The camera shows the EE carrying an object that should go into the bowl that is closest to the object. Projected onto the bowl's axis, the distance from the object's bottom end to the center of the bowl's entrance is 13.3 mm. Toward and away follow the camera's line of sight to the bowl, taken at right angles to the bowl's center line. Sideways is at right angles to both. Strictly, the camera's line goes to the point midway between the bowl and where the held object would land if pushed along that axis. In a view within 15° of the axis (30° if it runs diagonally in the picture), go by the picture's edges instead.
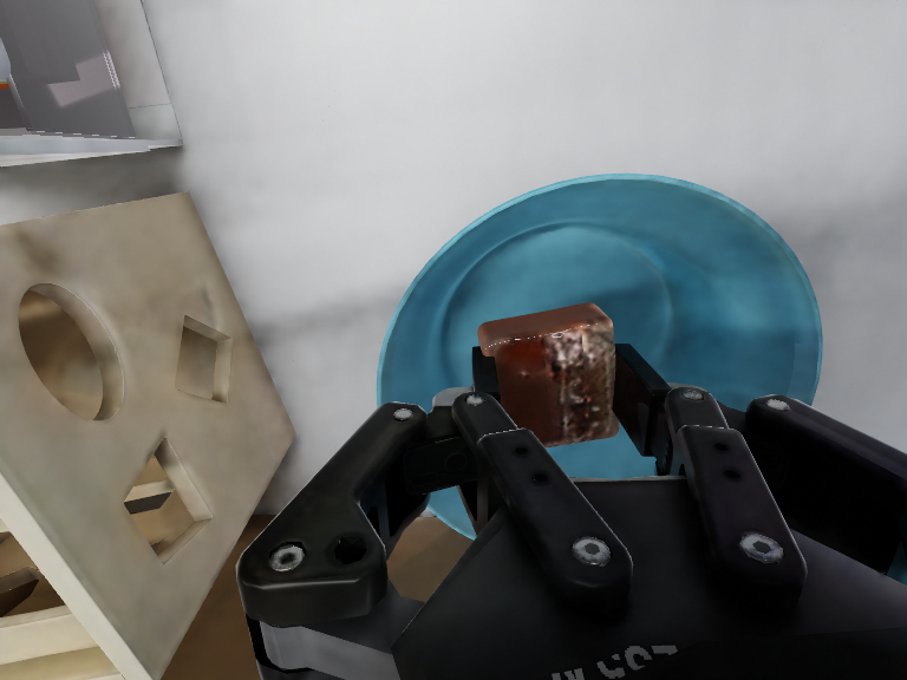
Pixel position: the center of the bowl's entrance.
(593, 401)
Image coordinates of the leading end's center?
(541, 370)
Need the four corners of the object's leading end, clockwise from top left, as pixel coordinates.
(471, 321), (597, 299), (608, 417), (491, 435)
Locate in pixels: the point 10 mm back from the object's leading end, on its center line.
(546, 381)
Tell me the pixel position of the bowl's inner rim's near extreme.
(508, 205)
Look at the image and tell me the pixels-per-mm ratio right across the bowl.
2.5
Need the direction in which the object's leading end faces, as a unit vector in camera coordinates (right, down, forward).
[0.01, -0.32, 0.95]
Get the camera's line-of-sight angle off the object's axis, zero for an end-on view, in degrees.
24 deg
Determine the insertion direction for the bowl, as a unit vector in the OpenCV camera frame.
[0.01, -0.38, 0.92]
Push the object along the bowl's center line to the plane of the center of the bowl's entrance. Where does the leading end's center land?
(536, 355)
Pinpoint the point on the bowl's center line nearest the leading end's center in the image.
(602, 418)
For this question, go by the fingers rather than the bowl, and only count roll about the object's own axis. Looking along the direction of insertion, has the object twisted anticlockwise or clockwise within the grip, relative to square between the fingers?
anticlockwise
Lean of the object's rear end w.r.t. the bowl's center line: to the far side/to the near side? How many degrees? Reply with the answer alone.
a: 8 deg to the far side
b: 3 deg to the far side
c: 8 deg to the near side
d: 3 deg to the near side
d
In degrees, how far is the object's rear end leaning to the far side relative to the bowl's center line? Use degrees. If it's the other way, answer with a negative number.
-3
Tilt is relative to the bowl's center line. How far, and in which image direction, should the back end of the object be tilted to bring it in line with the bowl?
2° to the left
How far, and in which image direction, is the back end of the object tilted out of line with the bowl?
2° to the right
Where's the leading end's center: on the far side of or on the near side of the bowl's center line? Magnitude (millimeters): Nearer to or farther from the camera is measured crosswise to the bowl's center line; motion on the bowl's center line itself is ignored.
near side, 28.9 mm
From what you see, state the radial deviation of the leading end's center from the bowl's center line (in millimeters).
31.7 mm
